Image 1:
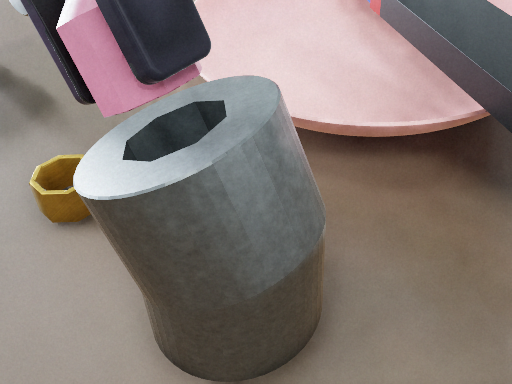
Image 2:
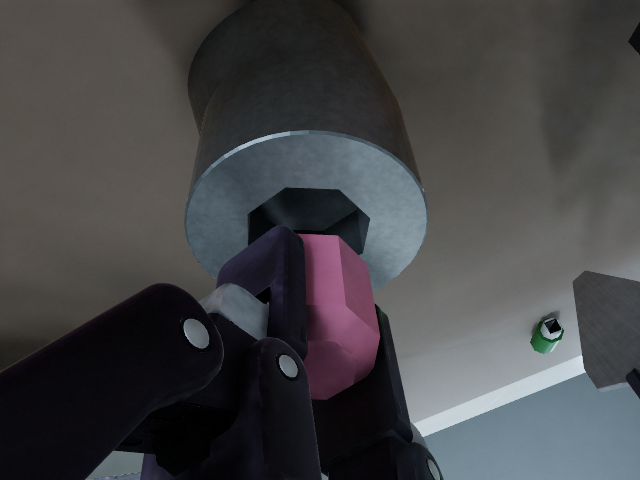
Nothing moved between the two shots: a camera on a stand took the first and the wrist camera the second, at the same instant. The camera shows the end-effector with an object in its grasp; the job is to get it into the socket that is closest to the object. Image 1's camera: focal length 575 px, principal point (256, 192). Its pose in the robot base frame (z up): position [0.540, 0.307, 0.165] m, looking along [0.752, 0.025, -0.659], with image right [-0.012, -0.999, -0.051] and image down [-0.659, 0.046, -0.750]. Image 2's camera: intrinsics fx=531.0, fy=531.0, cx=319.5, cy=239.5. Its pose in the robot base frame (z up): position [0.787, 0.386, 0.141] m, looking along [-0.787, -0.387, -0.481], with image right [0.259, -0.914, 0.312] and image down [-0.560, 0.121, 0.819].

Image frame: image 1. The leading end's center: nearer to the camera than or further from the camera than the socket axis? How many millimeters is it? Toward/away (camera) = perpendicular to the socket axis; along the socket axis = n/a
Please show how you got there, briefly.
Image 1: leading end at (154, 92), socket at (174, 129)
Image 2: leading end at (309, 279), socket at (307, 234)
Let g be the gap along the axis, d the offset away from image 1's camera, and s the offset to the right in image 1
s ≈ -0.3 mm
In image 1 it looks 11.0 mm out along the axis: 0.94 g + 0.34 d = 11.0
In image 2 it looks 11.3 mm out along the axis: 0.7 g - 0.71 d - 0.06 s = 11.3
Solving: g = 12.9 mm, d = -3.2 mm
Final answer: Nearer, 3.2 mm

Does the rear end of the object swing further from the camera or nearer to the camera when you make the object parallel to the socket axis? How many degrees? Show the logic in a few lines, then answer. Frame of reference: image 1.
If it were straight, the object would be seen about 74° from end-on
It's seen about 84° from end-on
Its rear end leans 84 - 74 = 10° further from the camera, so its leading end points nearer to the camera
Final answer: Nearer, 10°
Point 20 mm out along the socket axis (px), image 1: (142, 66)
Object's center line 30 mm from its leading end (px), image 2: (312, 371)
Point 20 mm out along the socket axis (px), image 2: (310, 293)
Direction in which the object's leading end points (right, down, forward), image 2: [-0.04, -0.58, 0.81]
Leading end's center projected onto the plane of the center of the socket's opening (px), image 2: (308, 242)
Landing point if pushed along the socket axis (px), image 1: (175, 133)

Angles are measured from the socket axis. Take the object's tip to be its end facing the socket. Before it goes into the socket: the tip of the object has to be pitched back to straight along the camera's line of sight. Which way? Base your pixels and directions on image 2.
Toward the lens

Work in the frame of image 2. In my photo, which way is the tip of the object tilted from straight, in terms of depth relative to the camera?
Away from the camera
